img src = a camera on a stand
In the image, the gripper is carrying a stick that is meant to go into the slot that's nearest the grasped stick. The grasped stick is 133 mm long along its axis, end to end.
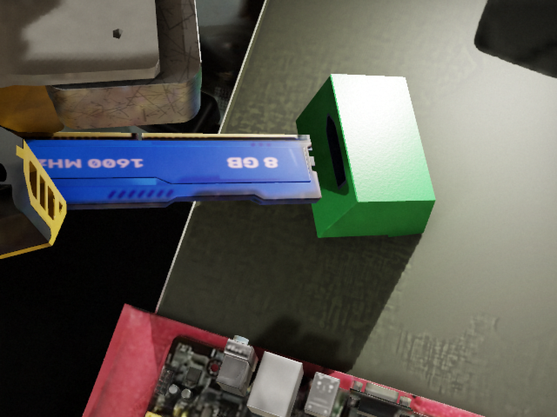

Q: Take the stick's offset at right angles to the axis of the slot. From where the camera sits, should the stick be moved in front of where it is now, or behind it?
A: behind
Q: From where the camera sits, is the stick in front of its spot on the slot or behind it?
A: in front
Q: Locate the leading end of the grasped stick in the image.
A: (314, 167)
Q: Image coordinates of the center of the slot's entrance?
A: (334, 149)
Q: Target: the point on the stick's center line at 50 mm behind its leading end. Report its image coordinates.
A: (209, 168)
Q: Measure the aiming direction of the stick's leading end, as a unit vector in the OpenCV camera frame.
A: [0.93, -0.03, 0.37]
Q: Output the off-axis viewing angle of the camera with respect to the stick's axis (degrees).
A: 65°
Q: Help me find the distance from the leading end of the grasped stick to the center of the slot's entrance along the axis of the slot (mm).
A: 22.3 mm
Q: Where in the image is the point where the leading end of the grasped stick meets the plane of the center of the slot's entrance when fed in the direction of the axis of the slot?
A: (358, 167)
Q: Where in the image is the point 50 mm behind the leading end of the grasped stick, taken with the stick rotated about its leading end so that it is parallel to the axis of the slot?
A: (209, 167)
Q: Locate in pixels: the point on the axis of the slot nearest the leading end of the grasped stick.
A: (293, 149)
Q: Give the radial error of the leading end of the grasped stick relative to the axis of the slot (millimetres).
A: 26.1 mm
